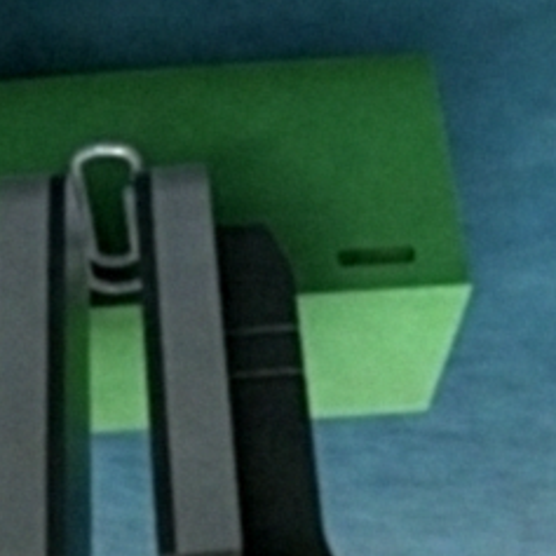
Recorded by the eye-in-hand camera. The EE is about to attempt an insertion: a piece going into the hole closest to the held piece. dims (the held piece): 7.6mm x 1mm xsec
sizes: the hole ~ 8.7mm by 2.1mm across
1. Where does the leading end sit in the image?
[120, 289]
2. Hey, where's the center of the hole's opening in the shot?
[117, 272]
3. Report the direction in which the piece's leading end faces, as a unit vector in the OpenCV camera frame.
[0.04, 0.40, 0.92]
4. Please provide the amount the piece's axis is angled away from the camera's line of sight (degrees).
27
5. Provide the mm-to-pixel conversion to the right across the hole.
9.1
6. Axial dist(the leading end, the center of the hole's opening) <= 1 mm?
Yes
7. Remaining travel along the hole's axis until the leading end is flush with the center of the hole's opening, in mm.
0.2 mm
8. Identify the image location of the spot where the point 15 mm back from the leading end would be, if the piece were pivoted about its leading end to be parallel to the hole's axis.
[106, 222]
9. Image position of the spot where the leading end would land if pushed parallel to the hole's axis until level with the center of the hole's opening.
[121, 290]
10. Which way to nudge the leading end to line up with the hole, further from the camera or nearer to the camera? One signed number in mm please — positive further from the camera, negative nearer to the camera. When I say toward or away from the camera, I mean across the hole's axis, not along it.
2.2
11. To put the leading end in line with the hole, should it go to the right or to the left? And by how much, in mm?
0.0 mm
